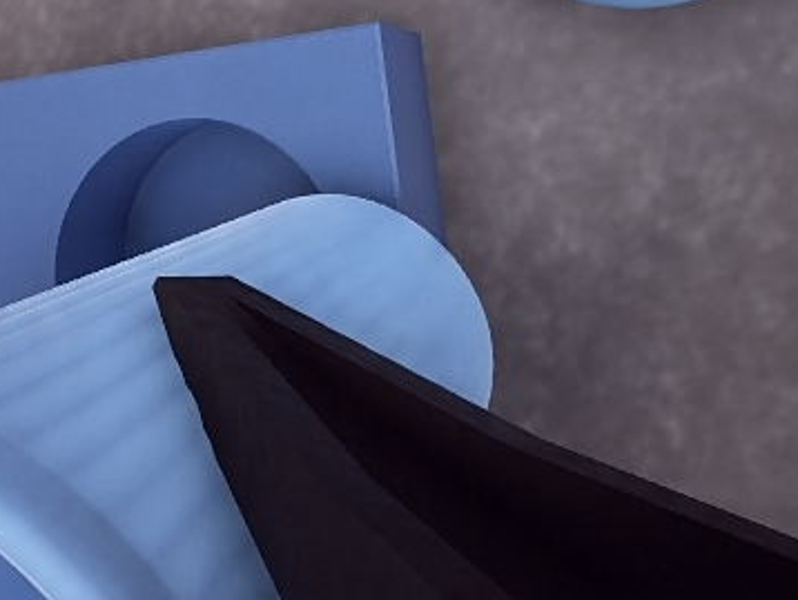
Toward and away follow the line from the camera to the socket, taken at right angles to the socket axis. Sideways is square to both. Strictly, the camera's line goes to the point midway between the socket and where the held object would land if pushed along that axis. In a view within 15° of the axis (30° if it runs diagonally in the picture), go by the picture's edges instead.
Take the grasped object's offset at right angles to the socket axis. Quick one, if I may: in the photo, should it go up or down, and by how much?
Up, 23 mm
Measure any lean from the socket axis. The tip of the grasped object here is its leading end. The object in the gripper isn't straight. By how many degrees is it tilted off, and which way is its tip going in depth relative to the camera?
10°, tip toward the camera
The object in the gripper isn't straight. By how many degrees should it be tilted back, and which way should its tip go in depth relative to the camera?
10°, tip away from the camera
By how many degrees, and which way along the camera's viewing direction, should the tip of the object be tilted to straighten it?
10° away from the camera
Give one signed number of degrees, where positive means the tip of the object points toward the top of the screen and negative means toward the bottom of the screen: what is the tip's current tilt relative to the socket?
8
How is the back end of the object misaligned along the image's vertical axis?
Tilted down
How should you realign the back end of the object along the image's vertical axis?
Tilt it up
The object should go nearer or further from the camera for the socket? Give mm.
Further, 26 mm.
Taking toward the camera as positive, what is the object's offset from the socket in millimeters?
26 mm
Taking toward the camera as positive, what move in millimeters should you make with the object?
-26 mm
